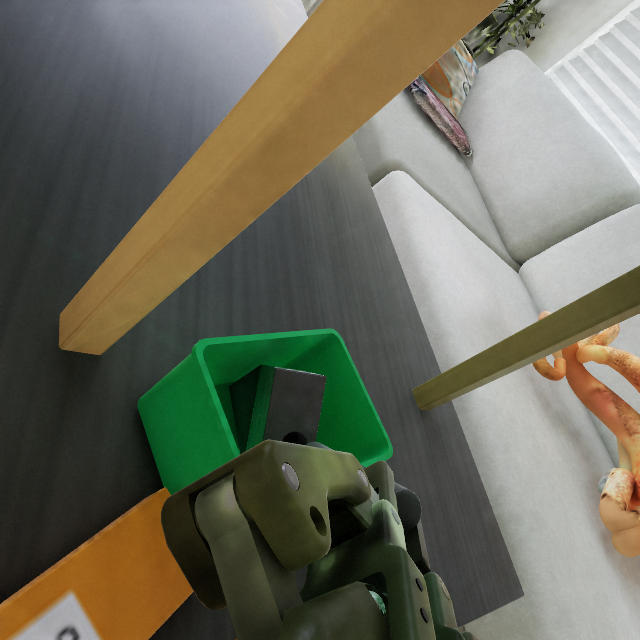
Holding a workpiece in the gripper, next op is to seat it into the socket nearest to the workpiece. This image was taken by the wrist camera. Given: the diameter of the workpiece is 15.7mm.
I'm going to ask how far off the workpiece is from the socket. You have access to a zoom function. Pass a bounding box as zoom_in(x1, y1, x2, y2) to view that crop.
zoom_in(250, 390, 350, 490)
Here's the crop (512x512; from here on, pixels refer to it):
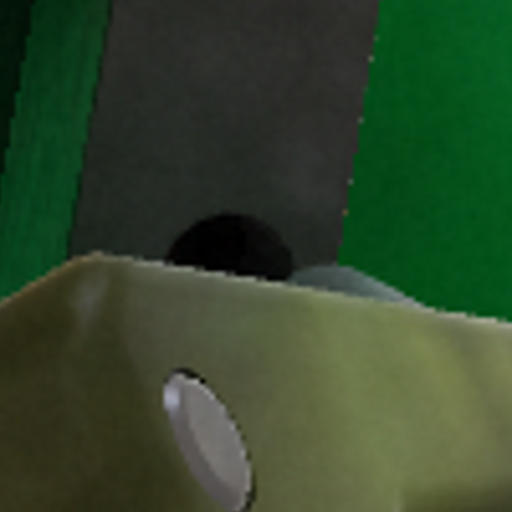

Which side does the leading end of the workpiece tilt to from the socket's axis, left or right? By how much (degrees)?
Hard to tell from this view: somewhere between 7° left and 22° right. I'd look again from closer, or from another side.

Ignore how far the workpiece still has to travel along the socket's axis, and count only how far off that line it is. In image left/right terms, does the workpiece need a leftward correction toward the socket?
Yes

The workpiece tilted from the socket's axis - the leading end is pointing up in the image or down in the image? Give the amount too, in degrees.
Unclear from this view: probably between 22° up and 7° down. I'd look again from closer, or from another side.

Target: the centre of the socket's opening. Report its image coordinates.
(227, 285)

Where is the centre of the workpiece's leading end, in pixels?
(320, 335)

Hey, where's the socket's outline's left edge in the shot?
(156, 290)

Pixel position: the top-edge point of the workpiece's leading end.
(320, 261)

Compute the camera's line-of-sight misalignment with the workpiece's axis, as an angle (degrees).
21°

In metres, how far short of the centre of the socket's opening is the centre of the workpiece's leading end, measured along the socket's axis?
0.0265 m

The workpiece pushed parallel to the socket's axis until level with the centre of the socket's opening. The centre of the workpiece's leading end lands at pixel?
(257, 284)

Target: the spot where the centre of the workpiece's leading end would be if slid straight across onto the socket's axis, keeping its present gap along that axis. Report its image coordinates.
(288, 336)
